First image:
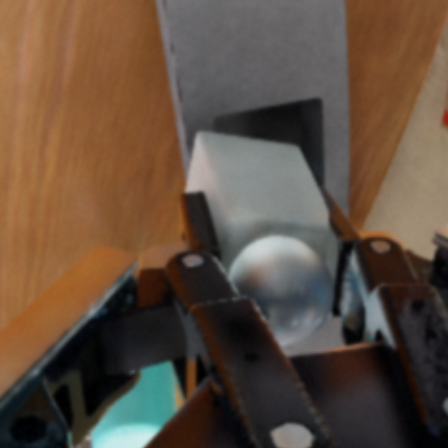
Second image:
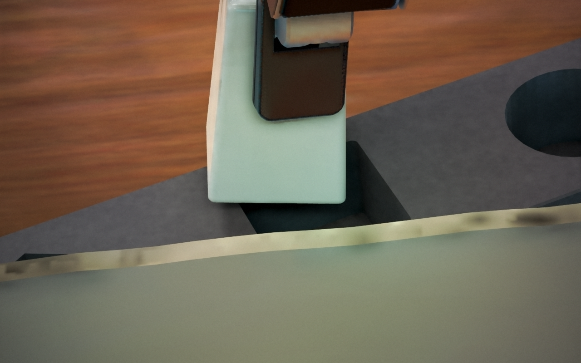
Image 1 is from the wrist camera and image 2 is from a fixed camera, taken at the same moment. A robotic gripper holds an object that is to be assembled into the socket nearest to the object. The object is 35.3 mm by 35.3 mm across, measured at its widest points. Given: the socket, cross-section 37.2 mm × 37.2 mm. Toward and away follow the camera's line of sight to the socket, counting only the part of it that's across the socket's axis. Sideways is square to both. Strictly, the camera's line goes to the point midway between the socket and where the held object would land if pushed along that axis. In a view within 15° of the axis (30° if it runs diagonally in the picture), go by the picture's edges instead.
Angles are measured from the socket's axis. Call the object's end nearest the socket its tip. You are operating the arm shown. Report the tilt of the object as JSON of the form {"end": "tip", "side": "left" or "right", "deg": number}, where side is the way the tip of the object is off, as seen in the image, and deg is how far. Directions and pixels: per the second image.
{"end": "tip", "side": "left", "deg": 9}
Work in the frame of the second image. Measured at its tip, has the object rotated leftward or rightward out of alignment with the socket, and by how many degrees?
Leftward, 9°
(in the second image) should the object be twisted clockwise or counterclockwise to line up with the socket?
counterclockwise
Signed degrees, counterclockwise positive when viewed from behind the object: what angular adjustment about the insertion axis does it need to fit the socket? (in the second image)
+19
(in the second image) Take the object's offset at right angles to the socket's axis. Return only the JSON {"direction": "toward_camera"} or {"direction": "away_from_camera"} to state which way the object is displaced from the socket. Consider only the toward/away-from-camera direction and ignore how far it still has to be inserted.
{"direction": "away_from_camera"}
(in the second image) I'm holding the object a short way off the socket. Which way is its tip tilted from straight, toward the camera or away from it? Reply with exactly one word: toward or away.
toward
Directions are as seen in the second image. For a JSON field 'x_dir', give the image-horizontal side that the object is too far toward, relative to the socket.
left
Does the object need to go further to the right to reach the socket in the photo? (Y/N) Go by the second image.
Y
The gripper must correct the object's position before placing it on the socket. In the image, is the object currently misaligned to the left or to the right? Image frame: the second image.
To the left
